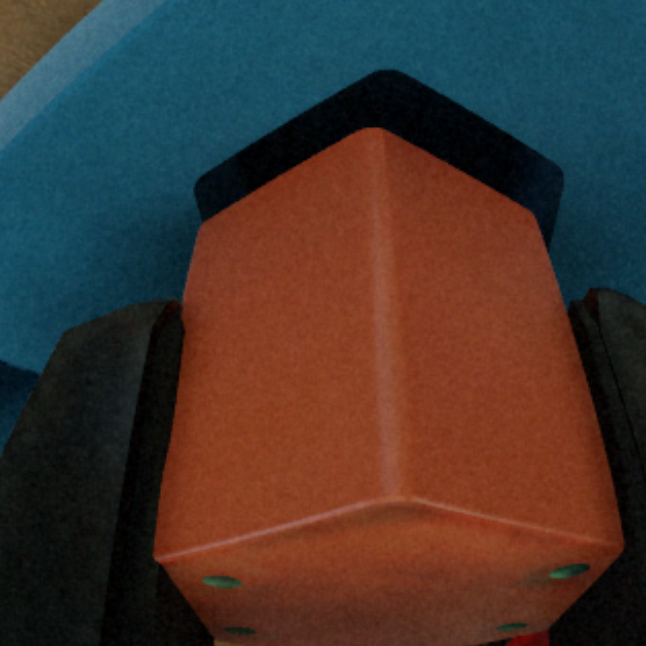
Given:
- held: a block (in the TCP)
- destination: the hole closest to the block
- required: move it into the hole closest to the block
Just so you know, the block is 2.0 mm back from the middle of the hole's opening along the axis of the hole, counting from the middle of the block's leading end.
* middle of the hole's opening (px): (386, 248)
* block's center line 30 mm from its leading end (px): (384, 517)
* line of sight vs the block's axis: 45 degrees
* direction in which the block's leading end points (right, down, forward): [0.00, -0.76, 0.65]
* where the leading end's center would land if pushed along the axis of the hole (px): (372, 273)
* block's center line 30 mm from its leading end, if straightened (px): (385, 523)

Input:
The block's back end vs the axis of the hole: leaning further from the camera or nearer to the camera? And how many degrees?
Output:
nearer, 3 degrees

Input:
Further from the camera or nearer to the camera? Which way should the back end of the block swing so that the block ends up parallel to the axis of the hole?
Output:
further

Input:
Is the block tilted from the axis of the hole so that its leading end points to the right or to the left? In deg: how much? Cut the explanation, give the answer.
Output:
0 degrees

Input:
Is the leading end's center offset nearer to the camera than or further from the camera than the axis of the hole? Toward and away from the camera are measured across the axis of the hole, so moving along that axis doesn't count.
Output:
further

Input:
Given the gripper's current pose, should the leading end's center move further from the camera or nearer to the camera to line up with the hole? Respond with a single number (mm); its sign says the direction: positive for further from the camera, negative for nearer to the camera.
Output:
-4.3
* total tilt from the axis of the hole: 3 degrees
